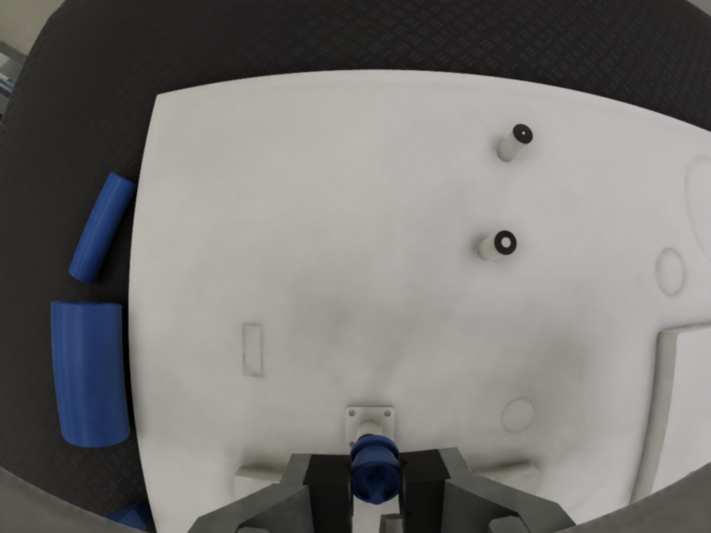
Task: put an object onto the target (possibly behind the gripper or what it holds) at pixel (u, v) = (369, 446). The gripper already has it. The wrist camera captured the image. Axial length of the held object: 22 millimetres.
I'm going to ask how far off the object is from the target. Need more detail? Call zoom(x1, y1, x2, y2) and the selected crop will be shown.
zoom(310, 400, 430, 520)
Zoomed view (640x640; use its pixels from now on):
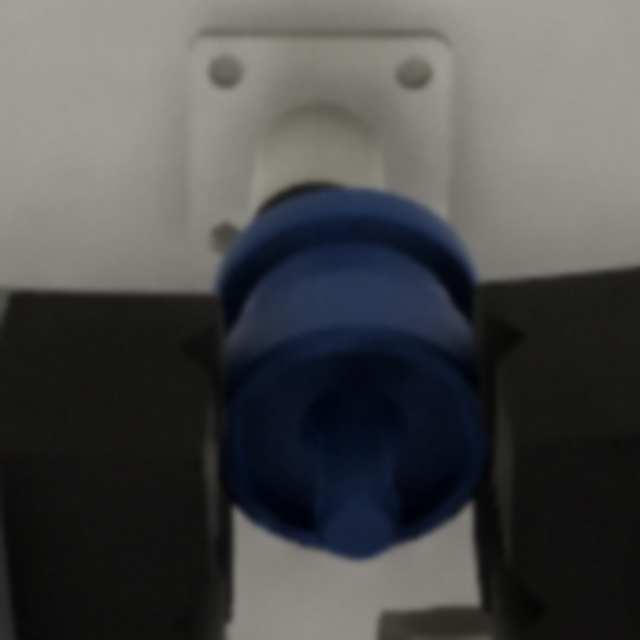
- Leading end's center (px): (346, 301)
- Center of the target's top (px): (317, 248)
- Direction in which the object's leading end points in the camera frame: [0.03, 0.05, 1.00]
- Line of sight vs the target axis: 24°
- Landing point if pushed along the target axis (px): (344, 227)
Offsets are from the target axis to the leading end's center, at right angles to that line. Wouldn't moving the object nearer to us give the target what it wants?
No
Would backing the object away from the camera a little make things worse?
No
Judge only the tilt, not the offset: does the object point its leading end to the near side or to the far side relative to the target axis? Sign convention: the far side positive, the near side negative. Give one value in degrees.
-3
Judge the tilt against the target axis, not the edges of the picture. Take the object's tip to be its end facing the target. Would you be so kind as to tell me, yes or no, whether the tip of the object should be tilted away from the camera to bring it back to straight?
Yes
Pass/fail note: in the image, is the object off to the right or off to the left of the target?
Off to the right
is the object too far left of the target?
no
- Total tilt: 3°
